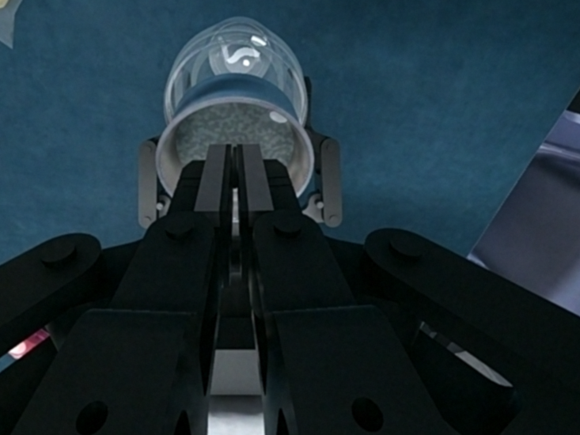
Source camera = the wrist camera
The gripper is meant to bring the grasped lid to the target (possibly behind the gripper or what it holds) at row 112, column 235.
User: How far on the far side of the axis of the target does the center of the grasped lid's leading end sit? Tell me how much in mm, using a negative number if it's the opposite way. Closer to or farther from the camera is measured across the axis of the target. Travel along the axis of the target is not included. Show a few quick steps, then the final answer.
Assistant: Leading end at (235, 134), target at (235, 112)
Gap along the axis ≈ 18.3 mm
Pushed straight in, it lands at (236, 118)
Its miss has a component of 6.4 px farther from the camera
Scale that way ≈ 2.26 px/mm
Offset = 6.4 / 2.26 = 2.8 mm
=> 2.8
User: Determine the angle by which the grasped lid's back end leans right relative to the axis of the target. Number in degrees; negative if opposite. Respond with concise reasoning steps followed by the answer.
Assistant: Leading end at (235, 134)
30 mm back along its center line: (234, 187)
If it were straight, that would be at (232, 171)
The difference has a component of 3.2 px right
At about 3.35 px/mm, that's 3.2 / 3.35 = 1.0 mm
Its back end leans asin(1.0 / 30) = 2° that way, so its leading end points left
=> 2
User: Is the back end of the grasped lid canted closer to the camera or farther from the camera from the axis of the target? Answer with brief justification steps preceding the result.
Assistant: Leading end at (235, 134)
30 mm back along its center line: (234, 187)
If it were straight, that would be at (232, 171)
The difference has a component of 16.7 px farther from the camera
At about 2.91 px/mm, that's 16.7 / 2.91 = 5.7 mm
Its back end leans asin(5.7 / 30) = 11° that way, so its leading end points closer to the camera
=> farther
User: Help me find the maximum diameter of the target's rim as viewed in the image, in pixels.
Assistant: 128
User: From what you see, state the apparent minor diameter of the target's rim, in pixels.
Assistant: 123
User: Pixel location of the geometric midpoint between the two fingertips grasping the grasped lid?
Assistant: (235, 182)
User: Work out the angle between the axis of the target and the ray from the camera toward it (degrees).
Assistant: 17
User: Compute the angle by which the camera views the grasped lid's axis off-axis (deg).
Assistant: 32
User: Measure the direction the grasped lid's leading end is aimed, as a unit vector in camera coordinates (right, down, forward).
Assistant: [-0.01, -0.65, 0.76]
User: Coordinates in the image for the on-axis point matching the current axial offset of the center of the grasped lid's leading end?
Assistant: (234, 126)
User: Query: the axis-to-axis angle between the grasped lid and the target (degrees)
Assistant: 11
